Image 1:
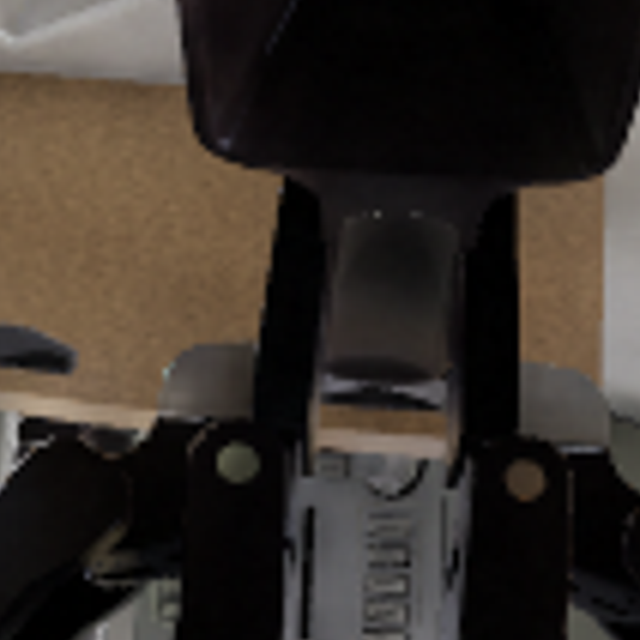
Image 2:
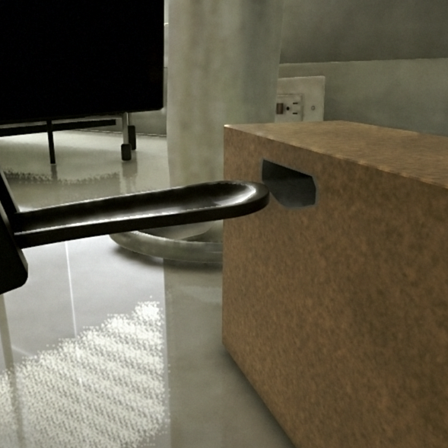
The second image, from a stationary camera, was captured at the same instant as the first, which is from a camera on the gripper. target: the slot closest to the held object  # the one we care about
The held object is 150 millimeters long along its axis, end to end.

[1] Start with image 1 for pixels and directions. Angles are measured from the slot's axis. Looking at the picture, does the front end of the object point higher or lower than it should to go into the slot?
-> lower

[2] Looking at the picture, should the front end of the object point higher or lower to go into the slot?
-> higher

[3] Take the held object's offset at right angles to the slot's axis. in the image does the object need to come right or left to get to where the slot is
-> right

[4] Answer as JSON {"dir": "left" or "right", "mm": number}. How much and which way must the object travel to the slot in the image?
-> {"dir": "right", "mm": 1.0}
